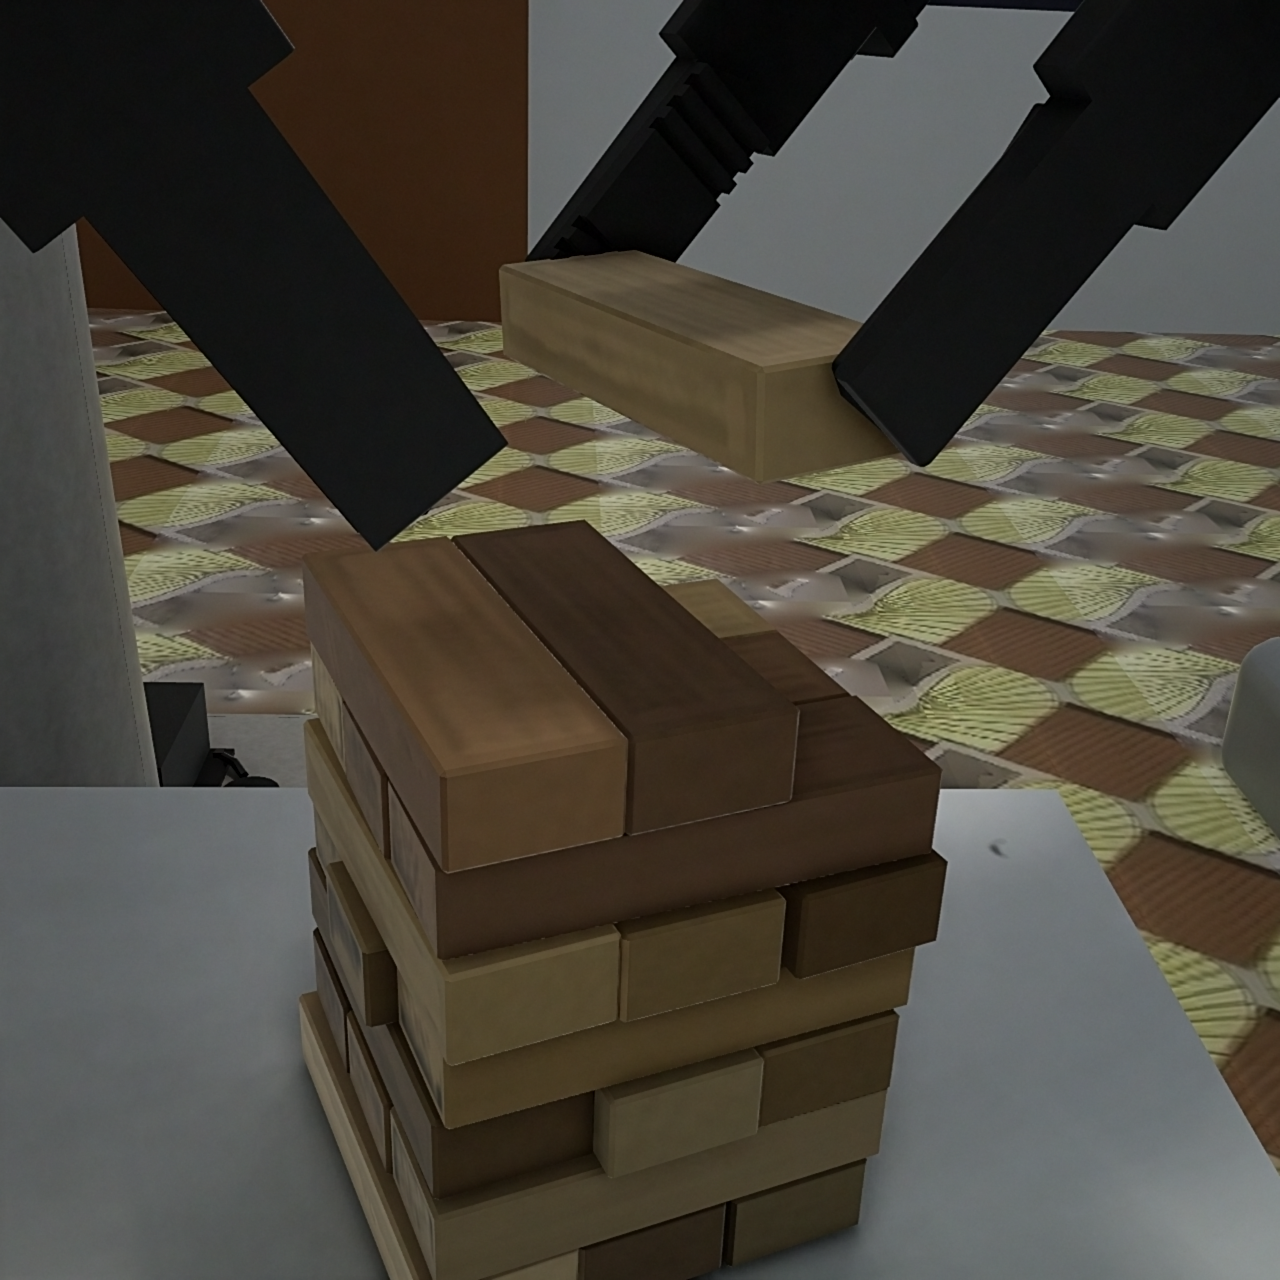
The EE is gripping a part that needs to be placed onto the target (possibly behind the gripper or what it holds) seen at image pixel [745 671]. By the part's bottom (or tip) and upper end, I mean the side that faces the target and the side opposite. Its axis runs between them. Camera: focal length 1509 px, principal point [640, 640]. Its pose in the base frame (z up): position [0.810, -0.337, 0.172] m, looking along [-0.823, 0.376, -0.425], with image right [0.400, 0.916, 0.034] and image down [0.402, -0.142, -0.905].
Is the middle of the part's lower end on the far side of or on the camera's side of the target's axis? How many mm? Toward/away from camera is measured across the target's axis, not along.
Camera's side, 2.7 mm

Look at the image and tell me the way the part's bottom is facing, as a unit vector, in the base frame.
[0.02, 0.04, -1.00]

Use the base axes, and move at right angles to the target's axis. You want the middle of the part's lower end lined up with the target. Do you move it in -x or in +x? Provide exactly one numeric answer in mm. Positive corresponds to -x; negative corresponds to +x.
-2.2

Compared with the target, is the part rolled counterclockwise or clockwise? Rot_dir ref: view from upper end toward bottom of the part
Counterclockwise

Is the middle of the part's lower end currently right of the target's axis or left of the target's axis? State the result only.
Left

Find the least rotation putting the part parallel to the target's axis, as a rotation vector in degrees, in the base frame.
[-2, 1, 0]

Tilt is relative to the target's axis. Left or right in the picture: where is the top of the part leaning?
Left

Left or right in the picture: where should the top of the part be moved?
Right
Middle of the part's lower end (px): [687, 400]
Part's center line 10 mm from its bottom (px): [687, 323]
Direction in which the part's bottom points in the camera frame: [0.01, 0.91, 0.42]
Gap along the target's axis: 39.8 mm
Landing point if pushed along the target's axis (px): [673, 676]
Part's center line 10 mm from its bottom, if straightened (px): [690, 323]
